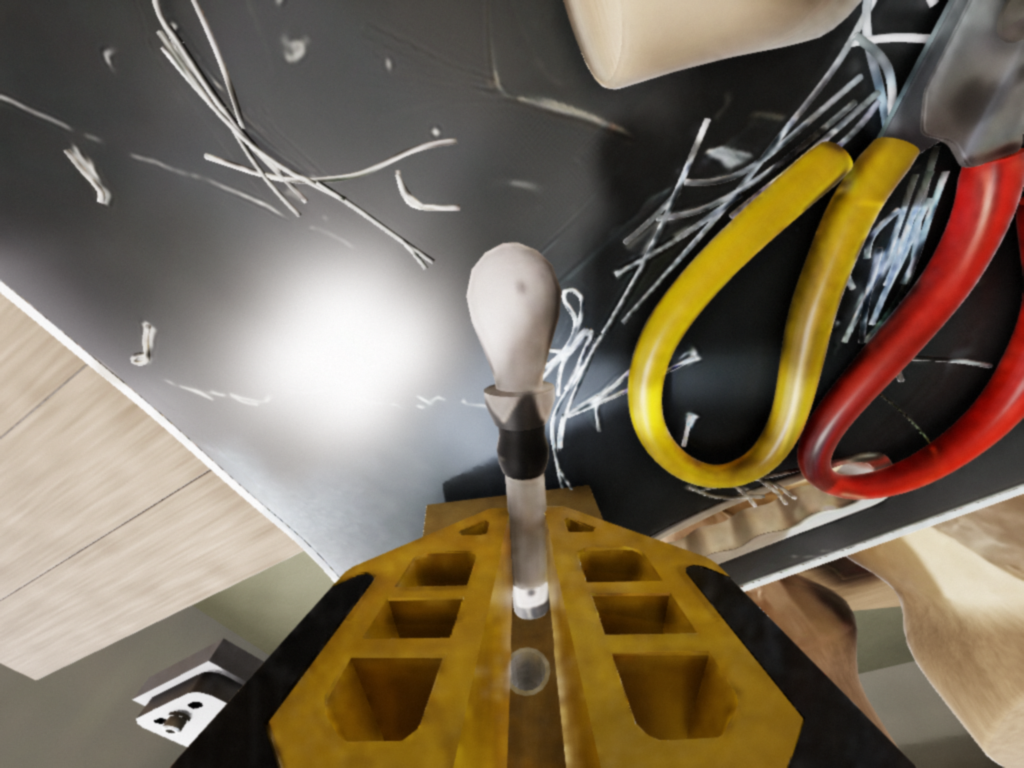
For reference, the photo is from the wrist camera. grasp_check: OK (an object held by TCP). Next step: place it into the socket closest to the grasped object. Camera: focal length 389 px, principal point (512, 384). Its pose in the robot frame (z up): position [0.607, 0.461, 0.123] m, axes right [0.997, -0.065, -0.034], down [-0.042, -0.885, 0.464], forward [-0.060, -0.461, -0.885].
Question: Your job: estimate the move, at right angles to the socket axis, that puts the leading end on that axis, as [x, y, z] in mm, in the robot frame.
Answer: [-2.2, 0.0, 3.0]
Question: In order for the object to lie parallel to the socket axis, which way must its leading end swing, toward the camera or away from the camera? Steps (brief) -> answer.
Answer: If it were straight, the object would be seen about 32° from end-on
It's seen about 43° from end-on
Its rear end leans 43 - 32 = 11° away from the camera, so its leading end points toward the camera
Answer: away
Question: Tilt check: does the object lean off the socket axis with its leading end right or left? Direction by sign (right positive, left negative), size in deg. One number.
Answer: -1
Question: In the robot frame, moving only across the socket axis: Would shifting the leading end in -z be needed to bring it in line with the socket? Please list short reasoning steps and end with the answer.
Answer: Move right ≈ -2.4 mm, along [1.00, 0.00, -0.07]
Move away from the camera ≈ -2.8 mm, along [-0.07, 0.00, -1.00]
z: -2.4 × -0.07 + -2.8 × -1.0 = 3.0 mm
Answer: no
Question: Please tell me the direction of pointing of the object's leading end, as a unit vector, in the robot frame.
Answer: [0.00, -0.98, 0.19]
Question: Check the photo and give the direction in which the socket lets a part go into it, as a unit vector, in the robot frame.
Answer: [0.00, -1.00, 0.00]
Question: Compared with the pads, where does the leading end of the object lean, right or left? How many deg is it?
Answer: 0 degrees
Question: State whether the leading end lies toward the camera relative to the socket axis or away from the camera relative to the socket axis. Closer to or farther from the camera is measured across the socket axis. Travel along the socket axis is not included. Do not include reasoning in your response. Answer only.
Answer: away
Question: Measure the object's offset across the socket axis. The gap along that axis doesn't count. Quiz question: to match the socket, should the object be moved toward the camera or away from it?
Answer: Toward it
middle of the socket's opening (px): (526, 670)
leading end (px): (532, 612)
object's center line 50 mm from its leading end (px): (522, 419)
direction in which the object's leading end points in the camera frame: [0.05, 0.96, 0.28]
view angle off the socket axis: 26 degrees
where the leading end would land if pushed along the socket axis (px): (535, 657)
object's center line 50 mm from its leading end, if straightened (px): (520, 443)
